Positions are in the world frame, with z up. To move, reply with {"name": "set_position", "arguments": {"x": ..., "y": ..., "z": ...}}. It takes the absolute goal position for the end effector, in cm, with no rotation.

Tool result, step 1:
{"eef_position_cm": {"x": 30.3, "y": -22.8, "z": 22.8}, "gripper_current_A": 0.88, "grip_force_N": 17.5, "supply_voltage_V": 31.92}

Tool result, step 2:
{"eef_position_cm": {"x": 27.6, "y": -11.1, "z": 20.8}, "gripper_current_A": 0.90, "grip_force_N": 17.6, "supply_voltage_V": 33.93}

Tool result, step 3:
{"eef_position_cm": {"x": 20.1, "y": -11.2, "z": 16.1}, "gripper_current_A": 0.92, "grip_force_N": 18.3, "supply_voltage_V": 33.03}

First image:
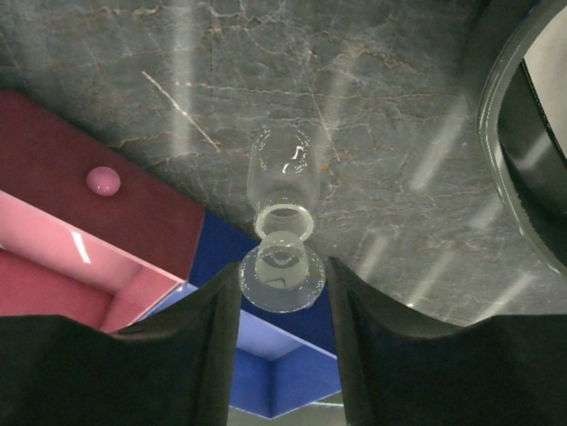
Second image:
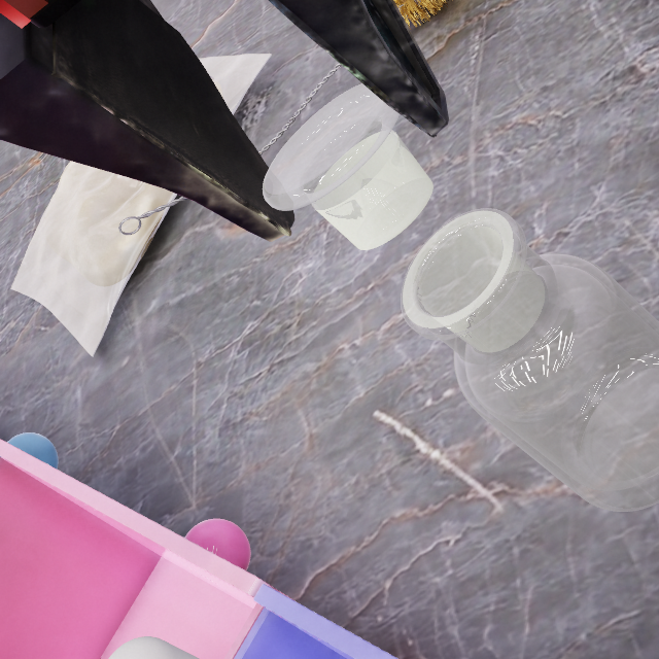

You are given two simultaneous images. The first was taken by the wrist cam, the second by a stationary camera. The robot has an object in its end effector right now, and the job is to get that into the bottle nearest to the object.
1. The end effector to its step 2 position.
{"name": "set_position", "arguments": {"x": 27.6, "y": -11.1, "z": 20.8}}
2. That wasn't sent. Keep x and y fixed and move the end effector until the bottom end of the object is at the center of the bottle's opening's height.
{"name": "set_position", "arguments": {"x": 20.1, "y": -11.2, "z": 14.0}}
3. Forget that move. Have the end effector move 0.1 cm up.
{"name": "set_position", "arguments": {"x": 20.1, "y": -11.2, "z": 16.2}}
